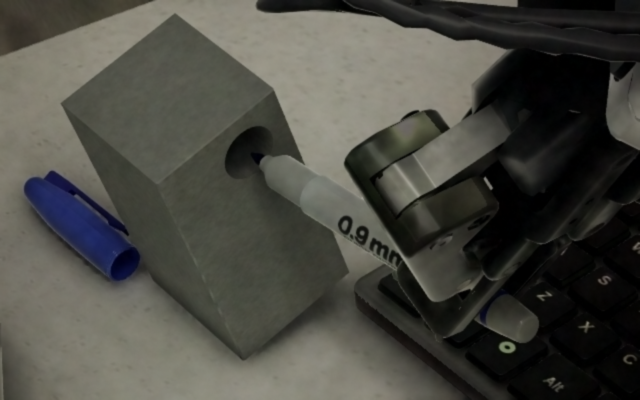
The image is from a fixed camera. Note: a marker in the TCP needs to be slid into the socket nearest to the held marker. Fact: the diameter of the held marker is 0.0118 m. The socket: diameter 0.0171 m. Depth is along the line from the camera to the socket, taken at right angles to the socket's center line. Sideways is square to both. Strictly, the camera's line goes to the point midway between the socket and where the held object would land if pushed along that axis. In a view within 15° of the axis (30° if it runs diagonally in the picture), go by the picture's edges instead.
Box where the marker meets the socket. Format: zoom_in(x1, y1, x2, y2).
zoom_in(200, 100, 380, 280)
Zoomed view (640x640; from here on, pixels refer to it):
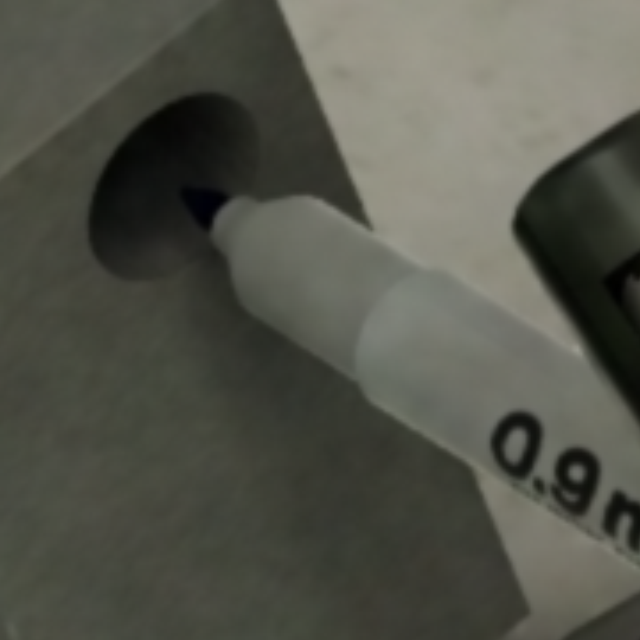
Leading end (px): x=182, y=190
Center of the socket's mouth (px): x=174, y=187
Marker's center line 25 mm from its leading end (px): x=375, y=313
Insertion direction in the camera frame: [-0.62, -0.49, 0.61]
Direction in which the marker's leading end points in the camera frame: [-0.62, -0.39, 0.68]
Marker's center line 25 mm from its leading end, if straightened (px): x=375, y=345
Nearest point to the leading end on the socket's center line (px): x=182, y=193
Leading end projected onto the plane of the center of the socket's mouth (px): x=174, y=184
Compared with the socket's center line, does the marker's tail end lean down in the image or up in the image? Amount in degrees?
4° up
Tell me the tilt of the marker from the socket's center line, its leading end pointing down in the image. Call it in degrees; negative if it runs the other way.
+4
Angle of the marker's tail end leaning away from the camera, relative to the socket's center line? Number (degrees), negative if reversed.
-5
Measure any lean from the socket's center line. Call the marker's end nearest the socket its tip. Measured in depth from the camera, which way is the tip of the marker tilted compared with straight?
Away from the camera
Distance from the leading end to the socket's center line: 0 mm
